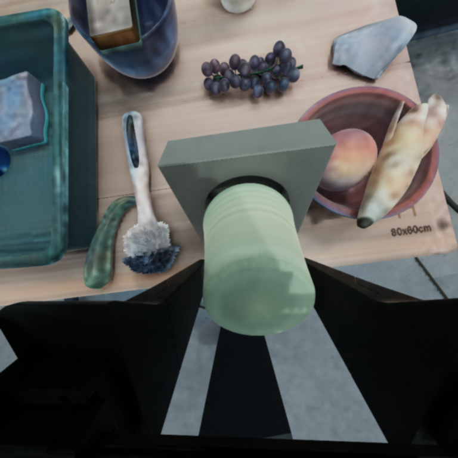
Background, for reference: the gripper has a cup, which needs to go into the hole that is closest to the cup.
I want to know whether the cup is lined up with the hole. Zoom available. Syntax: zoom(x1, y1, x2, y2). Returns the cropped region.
zoom(110, 120, 380, 390)
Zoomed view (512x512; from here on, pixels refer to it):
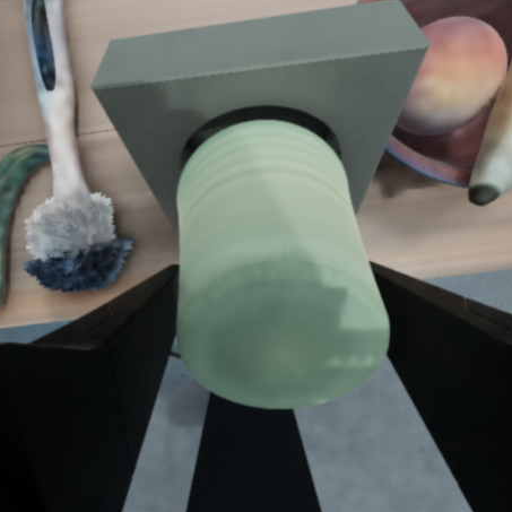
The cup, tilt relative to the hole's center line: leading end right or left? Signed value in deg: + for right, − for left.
-2
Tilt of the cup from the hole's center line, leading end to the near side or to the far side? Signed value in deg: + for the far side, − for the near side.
28
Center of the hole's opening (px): (258, 171)
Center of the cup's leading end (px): (261, 205)
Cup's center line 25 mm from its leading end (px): (265, 234)
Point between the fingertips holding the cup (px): (266, 276)
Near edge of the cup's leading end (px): (253, 119)
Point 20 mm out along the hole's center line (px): (260, 203)
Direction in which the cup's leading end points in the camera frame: [0.04, -0.47, 0.88]
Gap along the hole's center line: 21.4 mm
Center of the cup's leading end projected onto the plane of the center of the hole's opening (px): (258, 170)
